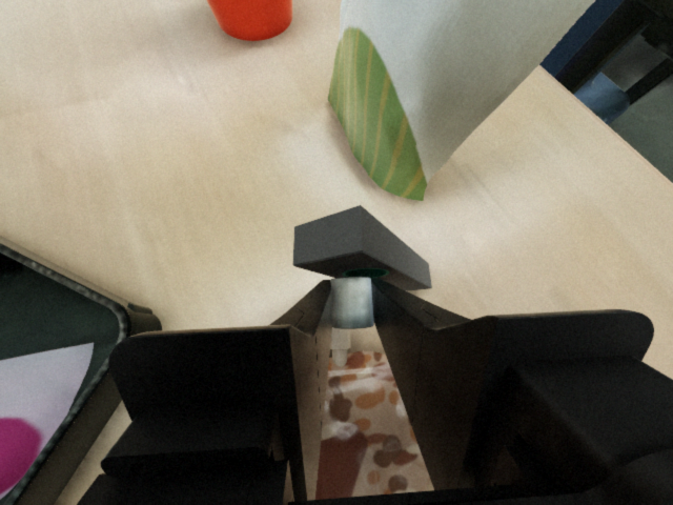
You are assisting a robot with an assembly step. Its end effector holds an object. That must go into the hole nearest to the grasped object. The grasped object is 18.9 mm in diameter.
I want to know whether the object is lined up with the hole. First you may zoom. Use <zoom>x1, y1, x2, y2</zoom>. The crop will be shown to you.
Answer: <zoom>280, 200, 430, 350</zoom>
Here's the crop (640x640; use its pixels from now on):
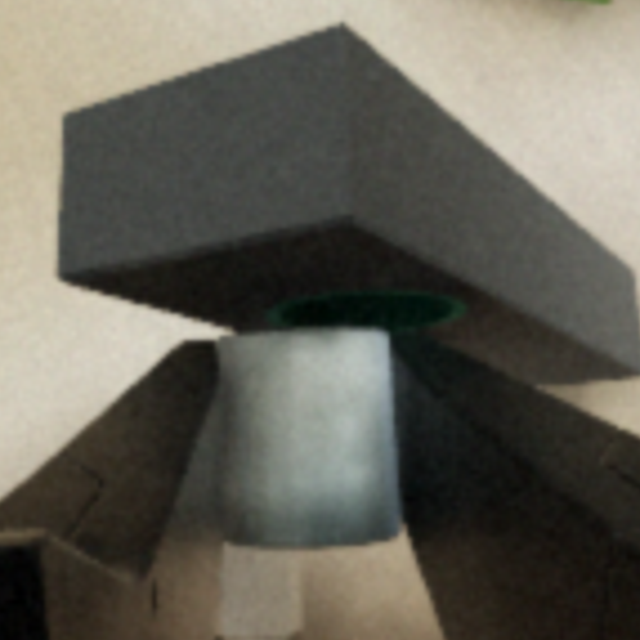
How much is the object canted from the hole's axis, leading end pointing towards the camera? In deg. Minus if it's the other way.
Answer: +6
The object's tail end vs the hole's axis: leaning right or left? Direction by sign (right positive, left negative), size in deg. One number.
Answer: +1
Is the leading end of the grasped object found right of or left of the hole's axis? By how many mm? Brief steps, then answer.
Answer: Leading end at (301, 334), hole at (365, 314)
Gap along the axis ≈ 3.0 mm
Pushed straight in, it lands at (300, 307)
Its miss has a component of 64.6 px left
Scale that way ≈ 8.96 px/mm
Offset = 64.6 / 8.96 = 7.2 mm
=> 7.2 mm left
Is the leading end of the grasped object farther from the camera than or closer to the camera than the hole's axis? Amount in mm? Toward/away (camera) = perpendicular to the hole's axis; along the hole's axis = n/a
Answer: Unclear from this view: somewhere between 11.0 mm closer and 0.0 mm. I'd look again from closer, or from another side.
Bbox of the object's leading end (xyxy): [214, 324, 388, 342]
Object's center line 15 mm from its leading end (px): (307, 475)
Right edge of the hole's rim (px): (454, 311)
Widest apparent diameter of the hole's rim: 176 px
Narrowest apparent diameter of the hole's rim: 38 px
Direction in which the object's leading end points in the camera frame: [-0.03, -0.98, 0.21]
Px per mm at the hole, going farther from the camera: 1.9
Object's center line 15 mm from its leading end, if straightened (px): (305, 475)
